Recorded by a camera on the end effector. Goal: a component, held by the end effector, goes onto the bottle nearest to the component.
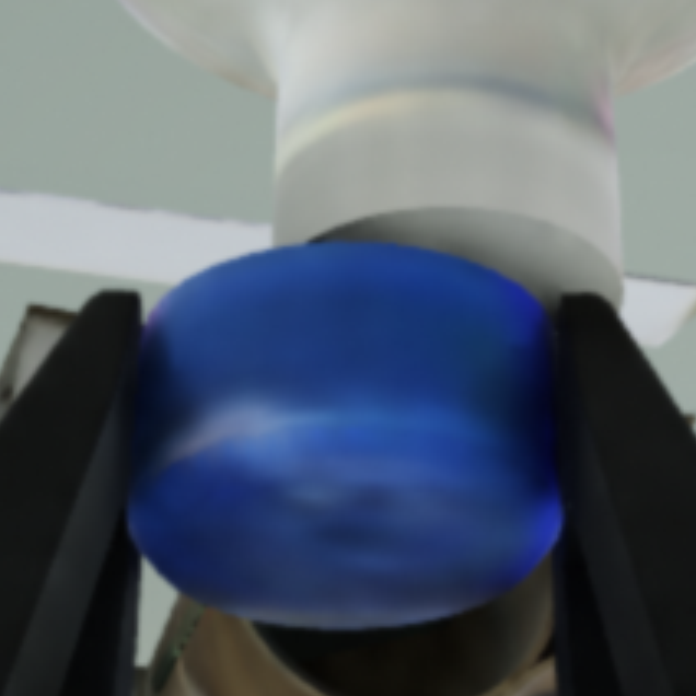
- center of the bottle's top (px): (447, 301)
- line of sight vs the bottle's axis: 60.2°
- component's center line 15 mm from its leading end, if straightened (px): (346, 551)
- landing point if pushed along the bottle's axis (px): (351, 321)

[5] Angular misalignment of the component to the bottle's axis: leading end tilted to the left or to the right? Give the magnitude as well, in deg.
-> right, 0.1°

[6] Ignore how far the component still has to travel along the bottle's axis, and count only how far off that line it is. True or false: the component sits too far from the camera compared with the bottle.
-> True

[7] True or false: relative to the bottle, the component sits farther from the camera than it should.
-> True
